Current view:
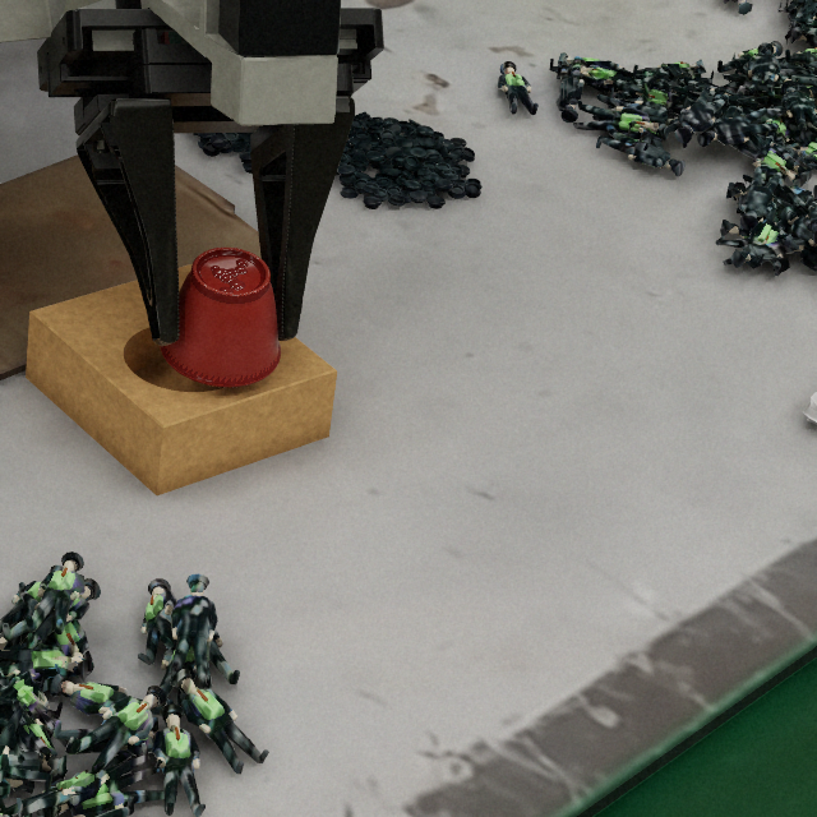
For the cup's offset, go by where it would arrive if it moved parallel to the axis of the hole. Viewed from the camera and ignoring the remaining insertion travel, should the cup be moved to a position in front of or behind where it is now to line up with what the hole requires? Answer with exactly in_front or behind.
behind
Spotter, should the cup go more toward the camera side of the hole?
No
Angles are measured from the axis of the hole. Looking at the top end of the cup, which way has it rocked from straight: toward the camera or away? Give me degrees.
Toward the camera, 6°
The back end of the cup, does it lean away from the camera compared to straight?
No
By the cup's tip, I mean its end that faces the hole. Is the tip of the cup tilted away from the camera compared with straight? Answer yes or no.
yes
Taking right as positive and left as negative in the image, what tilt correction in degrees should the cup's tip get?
2°
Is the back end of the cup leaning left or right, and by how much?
Right, 2°
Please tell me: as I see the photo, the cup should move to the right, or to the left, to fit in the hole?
To the left
